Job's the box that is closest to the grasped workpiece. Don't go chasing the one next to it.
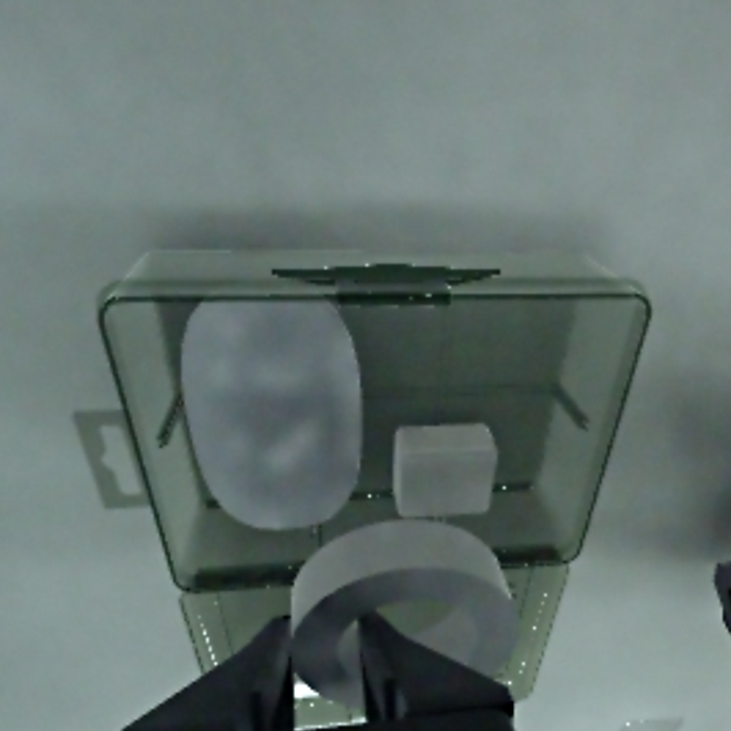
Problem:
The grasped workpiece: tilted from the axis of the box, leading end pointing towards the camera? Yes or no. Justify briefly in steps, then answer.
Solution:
If it were straight, the grasped workpiece would be seen about 48° from end-on
It's seen about 45° from end-on
Its rear end leans 48 - 45 = 3° towards the camera, so its leading end points away from the camera
Final answer: No
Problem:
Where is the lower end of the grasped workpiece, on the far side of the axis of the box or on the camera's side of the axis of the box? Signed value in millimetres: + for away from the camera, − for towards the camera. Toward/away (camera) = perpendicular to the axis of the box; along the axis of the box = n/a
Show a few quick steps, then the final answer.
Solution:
Leading end at (399, 596), box at (390, 461)
Gap along the axis ≈ 37.6 mm
Pushed straight in, it lands at (386, 520)
Its miss has a component of 57.1 px away from the camera
Scale that way ≈ 2.2 px/mm
Offset = 57.1 / 2.2 = 26.0 mm
Final answer: 26.0
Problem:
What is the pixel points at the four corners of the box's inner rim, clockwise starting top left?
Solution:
(96, 301), (653, 297), (575, 561), (179, 592)
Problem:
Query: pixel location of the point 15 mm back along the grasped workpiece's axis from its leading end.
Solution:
(405, 631)
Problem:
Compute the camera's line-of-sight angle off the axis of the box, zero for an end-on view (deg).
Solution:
36°
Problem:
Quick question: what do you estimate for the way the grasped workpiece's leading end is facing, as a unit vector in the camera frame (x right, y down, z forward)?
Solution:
[-0.16, -0.59, 0.79]
